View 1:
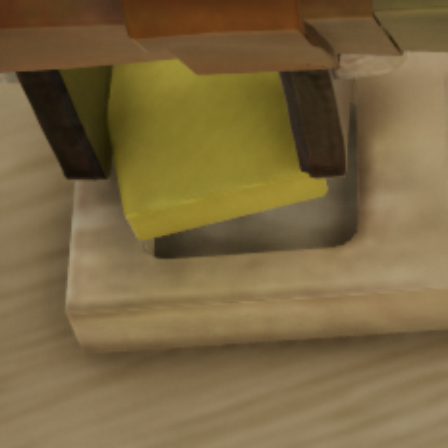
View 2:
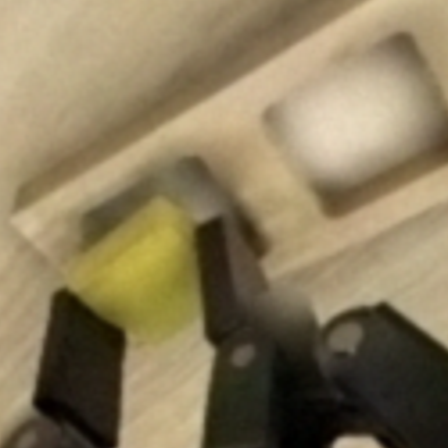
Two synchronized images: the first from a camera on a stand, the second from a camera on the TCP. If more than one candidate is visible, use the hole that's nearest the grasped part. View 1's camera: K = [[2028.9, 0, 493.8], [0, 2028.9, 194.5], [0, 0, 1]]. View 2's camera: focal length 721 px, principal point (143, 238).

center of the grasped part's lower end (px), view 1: (217, 141)
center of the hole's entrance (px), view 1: (251, 160)
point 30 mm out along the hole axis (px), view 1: (223, 54)
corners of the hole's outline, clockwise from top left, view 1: (150, 80), (356, 66), (359, 246), (140, 260)
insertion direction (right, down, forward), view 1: [0.04, 0.54, 0.84]
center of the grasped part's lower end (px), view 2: (155, 259)
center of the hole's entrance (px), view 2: (173, 237)
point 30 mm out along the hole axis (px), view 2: (175, 323)
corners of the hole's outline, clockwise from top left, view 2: (70, 221), (194, 149), (273, 253), (155, 311)
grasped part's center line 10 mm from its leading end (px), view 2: (158, 290)
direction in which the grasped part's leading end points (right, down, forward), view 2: [-0.05, -0.71, 0.71]
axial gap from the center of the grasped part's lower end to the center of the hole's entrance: 6 mm
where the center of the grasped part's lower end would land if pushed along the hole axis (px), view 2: (155, 244)
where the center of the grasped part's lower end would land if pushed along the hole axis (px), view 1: (222, 159)
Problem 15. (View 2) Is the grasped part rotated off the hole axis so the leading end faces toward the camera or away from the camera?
toward
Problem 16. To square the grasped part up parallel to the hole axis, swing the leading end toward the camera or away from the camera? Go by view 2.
away
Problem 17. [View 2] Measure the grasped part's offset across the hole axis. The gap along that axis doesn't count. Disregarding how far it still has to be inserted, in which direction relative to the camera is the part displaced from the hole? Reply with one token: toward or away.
away
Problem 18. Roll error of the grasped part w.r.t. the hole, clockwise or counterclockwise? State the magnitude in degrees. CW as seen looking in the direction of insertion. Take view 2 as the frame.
counterclockwise, 10.7 deg
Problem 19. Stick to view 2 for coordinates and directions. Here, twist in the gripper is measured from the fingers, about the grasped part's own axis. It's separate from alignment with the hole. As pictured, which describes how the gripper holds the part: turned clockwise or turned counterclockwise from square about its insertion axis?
It's held turned counterclockwise from square.
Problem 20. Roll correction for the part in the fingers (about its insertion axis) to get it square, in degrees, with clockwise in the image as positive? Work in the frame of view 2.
13.8°
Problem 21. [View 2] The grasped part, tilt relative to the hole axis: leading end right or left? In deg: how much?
left, 3.9 deg
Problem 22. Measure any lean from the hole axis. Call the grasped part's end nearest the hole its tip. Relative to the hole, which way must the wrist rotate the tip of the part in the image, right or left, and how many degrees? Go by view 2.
Right, 3.9 degrees
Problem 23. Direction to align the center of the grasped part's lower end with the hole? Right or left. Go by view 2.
right
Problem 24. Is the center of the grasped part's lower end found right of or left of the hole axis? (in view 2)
left
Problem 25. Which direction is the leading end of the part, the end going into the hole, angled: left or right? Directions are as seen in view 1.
right
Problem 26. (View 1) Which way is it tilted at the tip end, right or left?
right
